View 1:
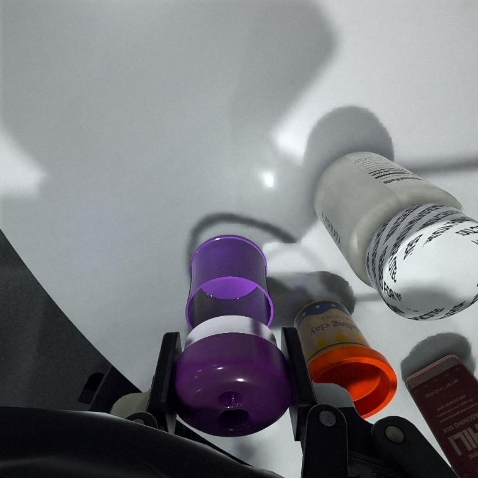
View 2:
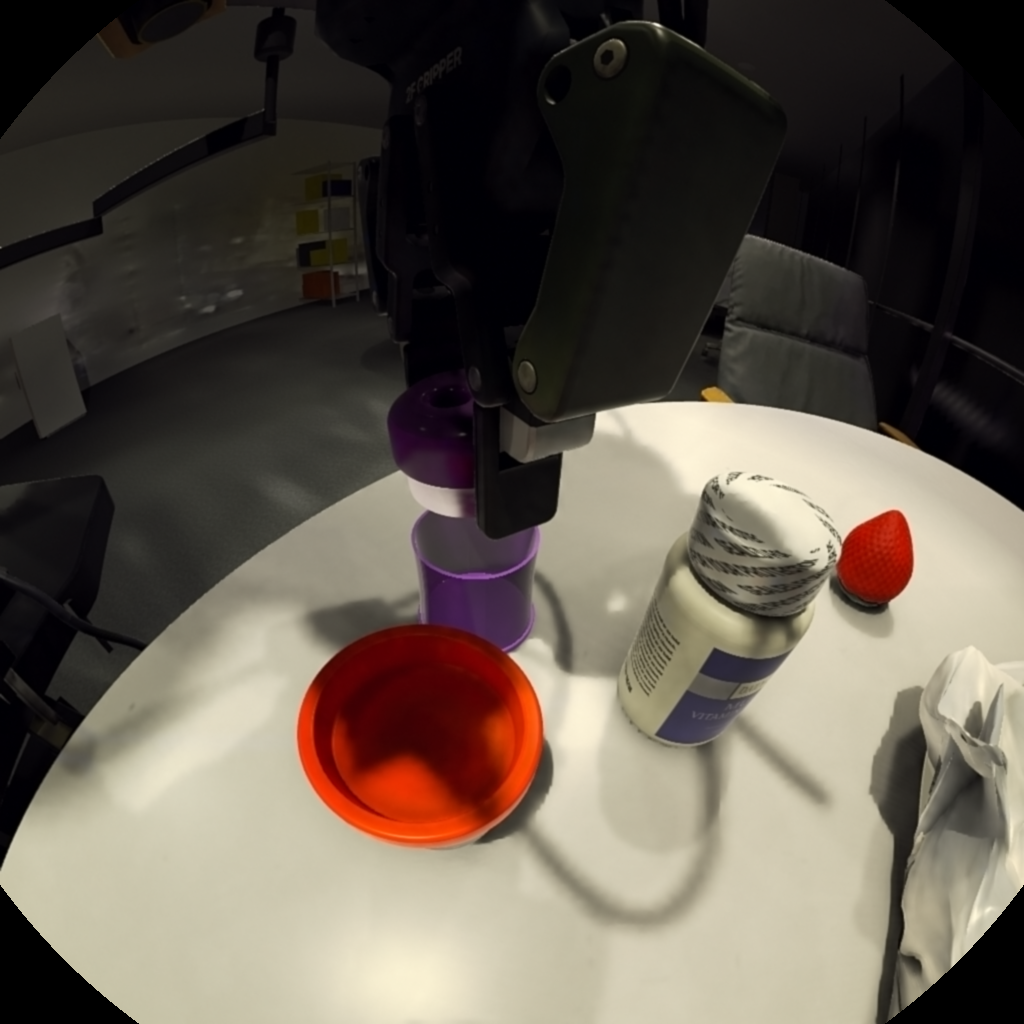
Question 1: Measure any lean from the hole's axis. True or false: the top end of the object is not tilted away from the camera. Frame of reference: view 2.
True
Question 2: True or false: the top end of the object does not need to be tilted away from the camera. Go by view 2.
False
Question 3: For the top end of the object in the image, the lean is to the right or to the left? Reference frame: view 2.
left
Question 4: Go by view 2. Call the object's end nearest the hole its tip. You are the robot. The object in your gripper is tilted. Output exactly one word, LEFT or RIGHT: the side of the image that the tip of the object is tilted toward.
RIGHT
